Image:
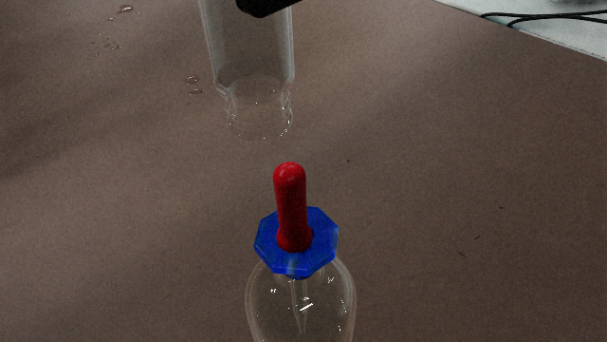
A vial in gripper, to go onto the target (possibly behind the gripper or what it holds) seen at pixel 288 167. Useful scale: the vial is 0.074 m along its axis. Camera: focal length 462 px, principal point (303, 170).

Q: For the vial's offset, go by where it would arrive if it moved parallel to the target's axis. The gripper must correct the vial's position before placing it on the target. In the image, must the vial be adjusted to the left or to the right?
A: To the right

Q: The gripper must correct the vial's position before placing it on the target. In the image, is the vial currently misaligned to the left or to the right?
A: To the left

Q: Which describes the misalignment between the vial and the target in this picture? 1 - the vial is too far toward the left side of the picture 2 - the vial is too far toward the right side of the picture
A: 1

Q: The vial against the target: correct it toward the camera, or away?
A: toward the camera

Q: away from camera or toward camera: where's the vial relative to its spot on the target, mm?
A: away from camera, 7.0 mm

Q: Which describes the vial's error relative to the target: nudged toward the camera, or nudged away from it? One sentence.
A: It's nudged away from the camera.
